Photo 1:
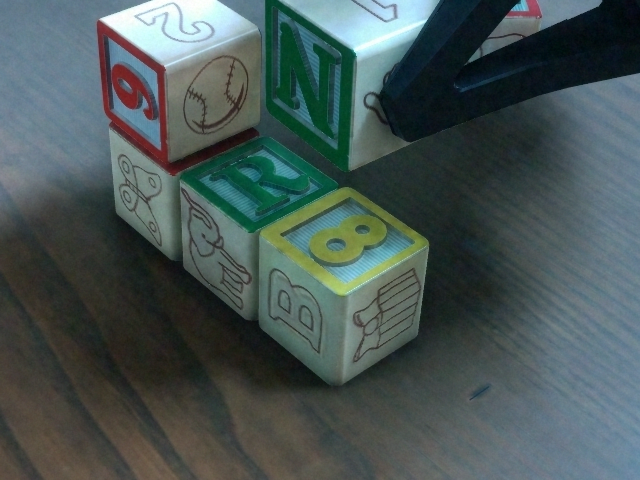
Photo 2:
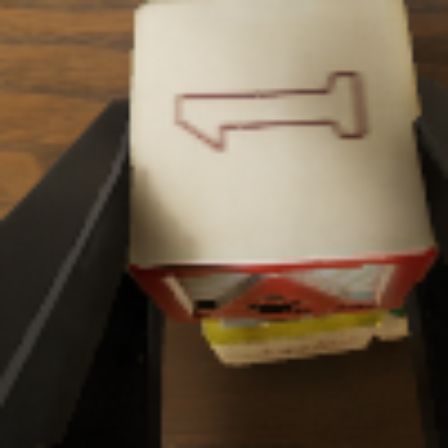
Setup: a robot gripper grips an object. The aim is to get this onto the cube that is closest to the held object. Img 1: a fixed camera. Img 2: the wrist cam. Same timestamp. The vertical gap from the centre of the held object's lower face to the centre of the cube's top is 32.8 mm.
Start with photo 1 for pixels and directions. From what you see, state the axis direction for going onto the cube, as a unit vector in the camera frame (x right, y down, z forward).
[-0.04, 0.77, 0.64]
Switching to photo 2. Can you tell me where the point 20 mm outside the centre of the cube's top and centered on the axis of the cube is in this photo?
(283, 221)
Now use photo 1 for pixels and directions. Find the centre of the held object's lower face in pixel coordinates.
(359, 120)
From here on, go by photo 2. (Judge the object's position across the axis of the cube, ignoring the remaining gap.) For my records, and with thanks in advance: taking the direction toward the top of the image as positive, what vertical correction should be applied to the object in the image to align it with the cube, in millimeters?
+1.7 mm
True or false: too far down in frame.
True
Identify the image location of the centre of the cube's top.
(285, 252)
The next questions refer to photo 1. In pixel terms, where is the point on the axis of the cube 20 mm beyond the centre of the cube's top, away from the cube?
(349, 169)
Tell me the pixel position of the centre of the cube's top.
(344, 237)
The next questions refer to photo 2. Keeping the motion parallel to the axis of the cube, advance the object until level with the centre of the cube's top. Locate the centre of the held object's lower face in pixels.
(284, 262)
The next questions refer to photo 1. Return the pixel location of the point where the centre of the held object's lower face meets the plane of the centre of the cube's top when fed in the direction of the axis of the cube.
(350, 235)
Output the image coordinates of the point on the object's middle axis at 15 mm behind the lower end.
(362, 61)
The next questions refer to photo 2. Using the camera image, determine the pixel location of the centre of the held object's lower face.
(280, 208)
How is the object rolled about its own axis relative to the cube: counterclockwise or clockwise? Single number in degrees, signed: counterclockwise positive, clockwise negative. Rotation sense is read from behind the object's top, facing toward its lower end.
-4
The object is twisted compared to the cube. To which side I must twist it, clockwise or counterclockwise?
Counterclockwise
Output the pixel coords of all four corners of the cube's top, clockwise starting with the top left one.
(188, 180), (359, 158), (389, 326), (204, 350)
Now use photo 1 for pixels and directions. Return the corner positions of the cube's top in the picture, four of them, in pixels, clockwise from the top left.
(254, 231), (347, 183), (435, 242), (341, 298)
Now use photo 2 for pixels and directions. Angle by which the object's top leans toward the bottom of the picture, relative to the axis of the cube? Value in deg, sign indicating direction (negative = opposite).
-1
